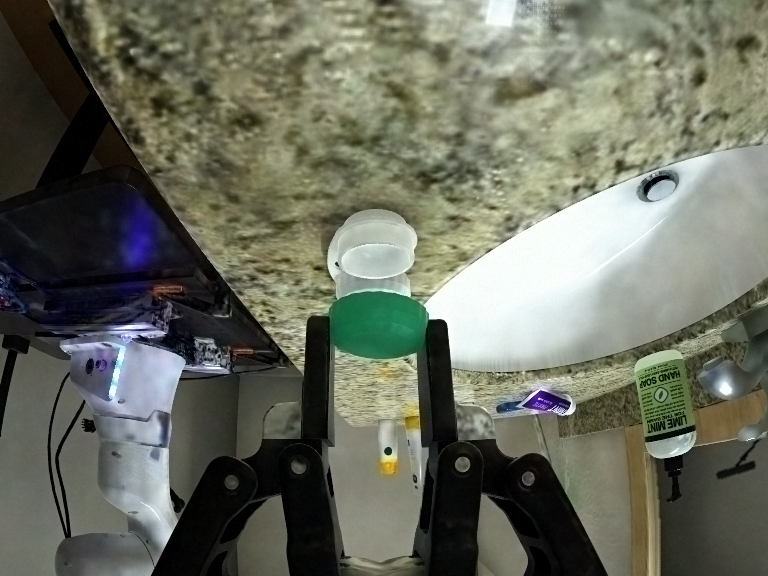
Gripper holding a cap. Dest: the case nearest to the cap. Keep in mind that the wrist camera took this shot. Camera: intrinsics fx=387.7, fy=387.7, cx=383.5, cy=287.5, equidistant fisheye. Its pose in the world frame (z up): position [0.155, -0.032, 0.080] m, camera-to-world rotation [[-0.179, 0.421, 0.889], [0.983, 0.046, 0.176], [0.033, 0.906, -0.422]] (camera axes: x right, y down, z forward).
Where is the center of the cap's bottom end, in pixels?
(378, 316)
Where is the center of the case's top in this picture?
(376, 261)
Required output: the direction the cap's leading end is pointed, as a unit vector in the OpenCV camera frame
[0.04, -0.85, 0.52]
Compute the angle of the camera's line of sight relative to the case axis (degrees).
61 deg
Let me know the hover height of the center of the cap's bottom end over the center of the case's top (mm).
21.9 mm
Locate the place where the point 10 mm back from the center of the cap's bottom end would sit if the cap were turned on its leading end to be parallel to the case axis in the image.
(379, 346)
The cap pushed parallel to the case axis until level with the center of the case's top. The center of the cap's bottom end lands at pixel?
(377, 256)
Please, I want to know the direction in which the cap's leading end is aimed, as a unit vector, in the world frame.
[0.10, 0.09, -0.99]
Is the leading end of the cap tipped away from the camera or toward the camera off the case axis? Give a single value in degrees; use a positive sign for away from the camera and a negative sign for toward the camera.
+6
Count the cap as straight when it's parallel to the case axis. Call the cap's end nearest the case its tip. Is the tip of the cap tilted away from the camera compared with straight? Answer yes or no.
yes
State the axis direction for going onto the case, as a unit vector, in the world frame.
[0.00, 0.00, -1.00]
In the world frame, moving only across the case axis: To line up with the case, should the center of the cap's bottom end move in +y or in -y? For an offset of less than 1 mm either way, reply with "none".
none
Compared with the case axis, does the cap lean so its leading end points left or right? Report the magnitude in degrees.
Right, 4 deg
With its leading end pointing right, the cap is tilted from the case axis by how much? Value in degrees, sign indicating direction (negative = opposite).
+4
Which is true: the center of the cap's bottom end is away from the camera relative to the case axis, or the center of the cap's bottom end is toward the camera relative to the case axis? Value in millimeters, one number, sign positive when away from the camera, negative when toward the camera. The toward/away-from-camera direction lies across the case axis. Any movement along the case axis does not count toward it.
-4.1
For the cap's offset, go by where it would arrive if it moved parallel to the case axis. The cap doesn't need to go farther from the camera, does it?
Yes, it does.
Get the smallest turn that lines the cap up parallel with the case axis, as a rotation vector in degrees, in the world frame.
[-5, 6, 0]
